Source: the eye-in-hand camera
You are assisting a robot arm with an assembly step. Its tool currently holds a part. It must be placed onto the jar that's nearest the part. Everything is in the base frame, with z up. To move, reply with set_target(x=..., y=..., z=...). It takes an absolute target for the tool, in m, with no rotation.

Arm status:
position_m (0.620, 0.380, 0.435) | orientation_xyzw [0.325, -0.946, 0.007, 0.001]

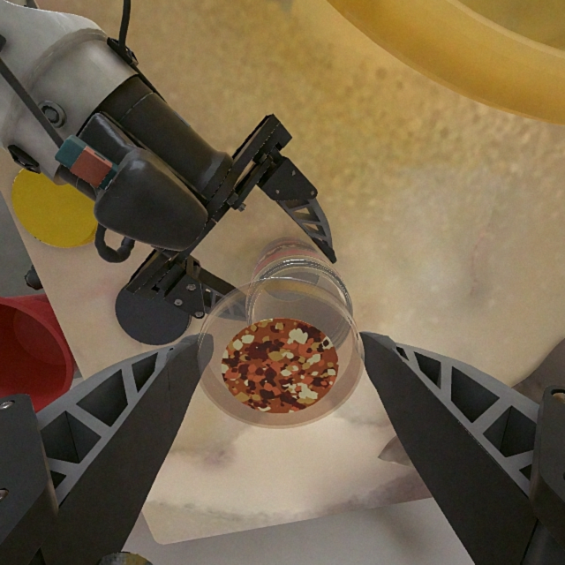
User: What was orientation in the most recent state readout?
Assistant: [0.325, -0.946, 0.007, 0.001]
